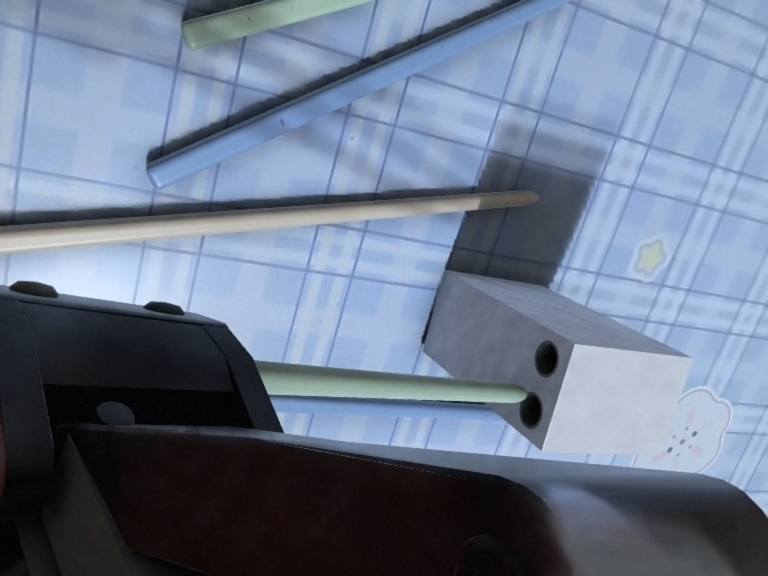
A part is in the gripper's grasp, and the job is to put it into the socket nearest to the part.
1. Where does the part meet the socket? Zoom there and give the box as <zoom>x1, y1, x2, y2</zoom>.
<zoom>420, 330, 550, 460</zoom>
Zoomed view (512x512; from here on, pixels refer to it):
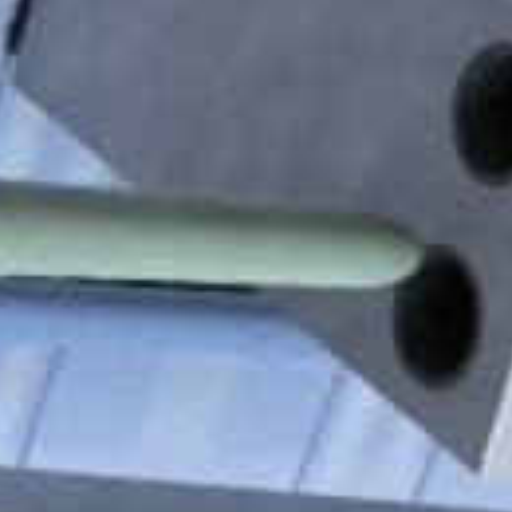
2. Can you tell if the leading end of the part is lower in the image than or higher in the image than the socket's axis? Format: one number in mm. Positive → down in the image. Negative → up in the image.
-4.4
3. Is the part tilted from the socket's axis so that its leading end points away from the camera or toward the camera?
away
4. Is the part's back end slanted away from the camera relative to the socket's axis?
no
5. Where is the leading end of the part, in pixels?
(415, 252)
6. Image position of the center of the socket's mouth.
(436, 316)
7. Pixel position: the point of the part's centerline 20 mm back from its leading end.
(240, 241)
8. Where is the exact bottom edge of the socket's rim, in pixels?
(434, 378)
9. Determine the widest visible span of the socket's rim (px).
123 px
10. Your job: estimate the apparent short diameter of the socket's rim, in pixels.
77 px
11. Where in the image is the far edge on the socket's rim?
(398, 313)
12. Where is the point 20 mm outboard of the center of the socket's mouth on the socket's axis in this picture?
(201, 301)
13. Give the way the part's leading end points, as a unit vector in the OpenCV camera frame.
[0.72, 0.14, 0.68]
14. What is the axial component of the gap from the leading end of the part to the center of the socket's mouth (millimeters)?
2.0 mm
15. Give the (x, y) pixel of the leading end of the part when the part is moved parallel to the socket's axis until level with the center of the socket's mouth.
(437, 254)
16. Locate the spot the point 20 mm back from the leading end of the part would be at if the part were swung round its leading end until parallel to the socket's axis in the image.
(178, 234)
